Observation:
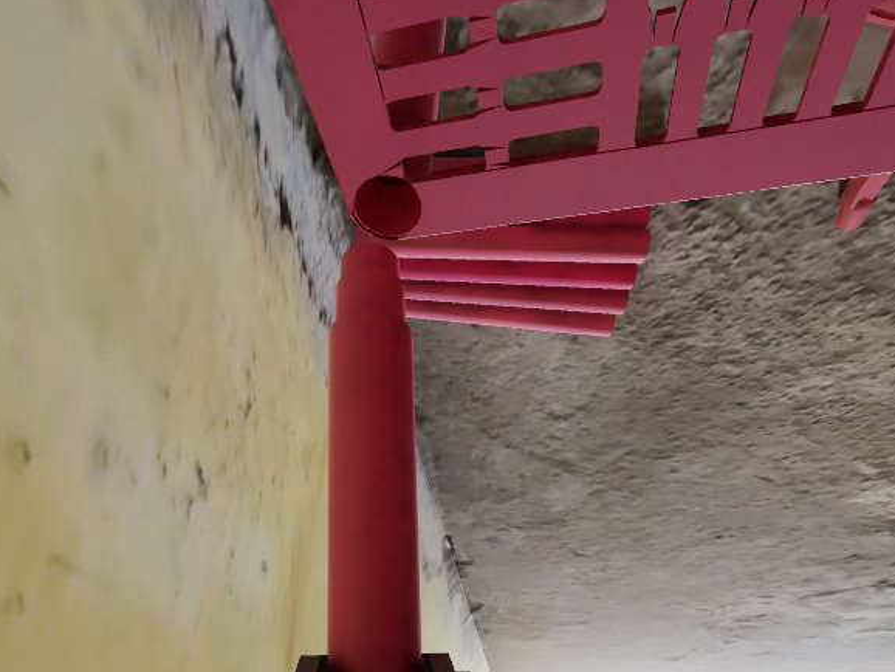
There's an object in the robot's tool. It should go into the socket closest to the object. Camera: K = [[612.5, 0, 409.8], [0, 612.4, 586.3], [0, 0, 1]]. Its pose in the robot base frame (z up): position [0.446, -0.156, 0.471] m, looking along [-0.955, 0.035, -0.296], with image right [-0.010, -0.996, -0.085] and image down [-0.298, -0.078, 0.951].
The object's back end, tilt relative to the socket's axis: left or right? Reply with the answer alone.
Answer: right

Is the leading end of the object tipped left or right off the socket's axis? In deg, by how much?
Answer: left, 7°

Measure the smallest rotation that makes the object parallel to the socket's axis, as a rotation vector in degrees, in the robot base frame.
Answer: [-6, 5, 0]

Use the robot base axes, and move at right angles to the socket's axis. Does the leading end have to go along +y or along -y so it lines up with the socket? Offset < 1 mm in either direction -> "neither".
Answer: -y

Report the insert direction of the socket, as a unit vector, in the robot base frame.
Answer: [0.00, 0.00, -1.00]

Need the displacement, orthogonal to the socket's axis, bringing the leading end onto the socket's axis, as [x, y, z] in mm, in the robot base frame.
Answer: [0.1, -3.3, 0.0]

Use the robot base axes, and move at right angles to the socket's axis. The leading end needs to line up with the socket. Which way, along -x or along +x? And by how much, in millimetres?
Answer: +x, 0.1 mm

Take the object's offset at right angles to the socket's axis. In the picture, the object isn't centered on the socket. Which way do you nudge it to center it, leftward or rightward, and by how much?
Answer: Rightward, 3.2 mm

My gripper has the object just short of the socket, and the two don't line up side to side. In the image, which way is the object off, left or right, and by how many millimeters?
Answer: Left, 3.2 mm

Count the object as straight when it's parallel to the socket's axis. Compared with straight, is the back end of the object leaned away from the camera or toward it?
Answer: Away from the camera

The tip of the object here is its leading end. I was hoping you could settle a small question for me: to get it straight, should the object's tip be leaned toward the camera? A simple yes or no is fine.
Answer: No

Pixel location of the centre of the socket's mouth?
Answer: (388, 206)

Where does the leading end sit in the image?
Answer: (369, 265)

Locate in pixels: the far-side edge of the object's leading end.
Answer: (367, 286)

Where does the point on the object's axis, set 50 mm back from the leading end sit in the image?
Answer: (371, 416)

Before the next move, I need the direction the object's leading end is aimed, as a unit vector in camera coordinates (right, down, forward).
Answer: [-0.02, -0.98, 0.22]

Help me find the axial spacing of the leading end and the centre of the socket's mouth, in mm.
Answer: 23.4 mm

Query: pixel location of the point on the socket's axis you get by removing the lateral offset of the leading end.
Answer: (380, 266)

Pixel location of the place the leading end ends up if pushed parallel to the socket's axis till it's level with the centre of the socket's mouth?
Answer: (377, 206)
